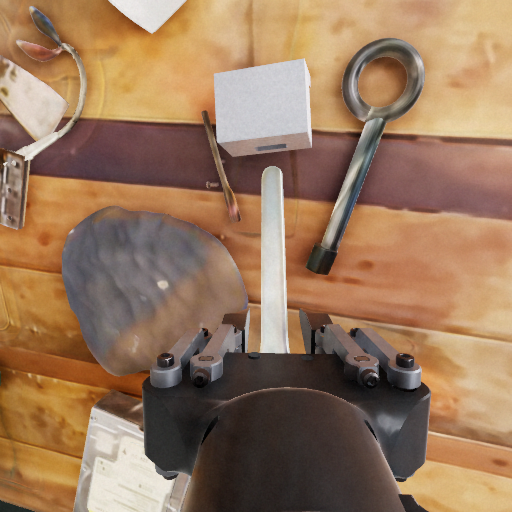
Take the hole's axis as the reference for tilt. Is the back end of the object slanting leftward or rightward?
It slants leftward.
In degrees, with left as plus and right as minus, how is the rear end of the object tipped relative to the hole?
+2°
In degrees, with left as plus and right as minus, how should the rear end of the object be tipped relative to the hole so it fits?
-2°
